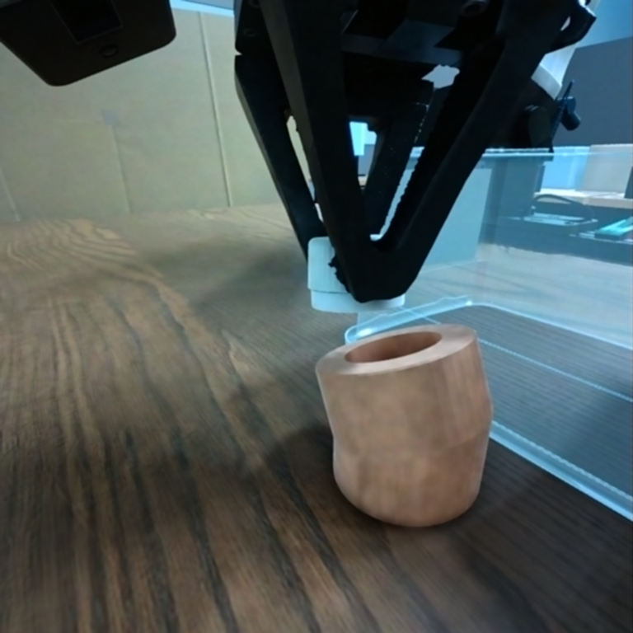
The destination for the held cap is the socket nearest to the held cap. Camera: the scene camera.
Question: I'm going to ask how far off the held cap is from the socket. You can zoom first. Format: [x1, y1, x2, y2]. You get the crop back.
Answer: [220, 210, 500, 490]
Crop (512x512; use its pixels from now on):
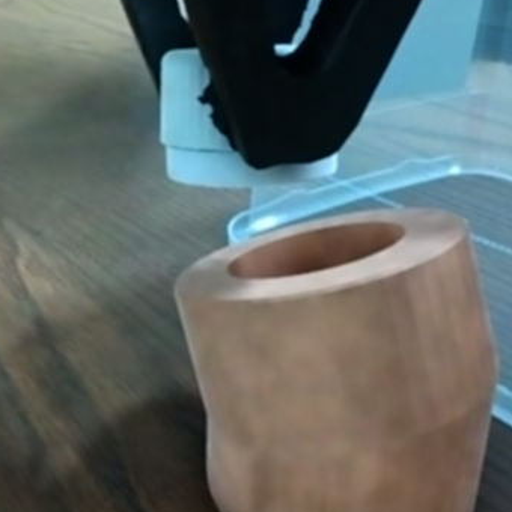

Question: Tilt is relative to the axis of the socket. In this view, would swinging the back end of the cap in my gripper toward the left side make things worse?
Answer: No

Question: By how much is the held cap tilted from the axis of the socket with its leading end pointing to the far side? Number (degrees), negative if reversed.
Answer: +3

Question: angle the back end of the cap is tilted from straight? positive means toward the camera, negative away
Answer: +3°

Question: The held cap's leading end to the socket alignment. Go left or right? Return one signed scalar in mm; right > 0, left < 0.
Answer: +7.3

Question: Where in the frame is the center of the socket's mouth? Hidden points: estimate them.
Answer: (313, 248)

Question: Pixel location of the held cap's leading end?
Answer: (251, 173)

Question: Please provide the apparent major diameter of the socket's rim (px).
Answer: 184 px

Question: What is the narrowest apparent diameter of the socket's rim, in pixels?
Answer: 42 px

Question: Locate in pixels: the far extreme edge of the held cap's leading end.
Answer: (251, 161)

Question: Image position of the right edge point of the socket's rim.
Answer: (404, 227)

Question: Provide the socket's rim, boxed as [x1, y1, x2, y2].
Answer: [226, 221, 406, 279]

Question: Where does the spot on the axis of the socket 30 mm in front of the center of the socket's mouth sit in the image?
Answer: (272, 80)

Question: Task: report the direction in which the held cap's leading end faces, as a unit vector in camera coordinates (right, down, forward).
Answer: [0.04, 0.98, 0.18]

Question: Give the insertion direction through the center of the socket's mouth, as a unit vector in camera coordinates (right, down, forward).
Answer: [0.26, 0.96, 0.11]

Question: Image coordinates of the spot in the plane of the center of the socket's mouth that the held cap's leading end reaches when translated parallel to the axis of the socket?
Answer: (272, 258)

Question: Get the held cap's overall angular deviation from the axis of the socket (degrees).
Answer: 13°
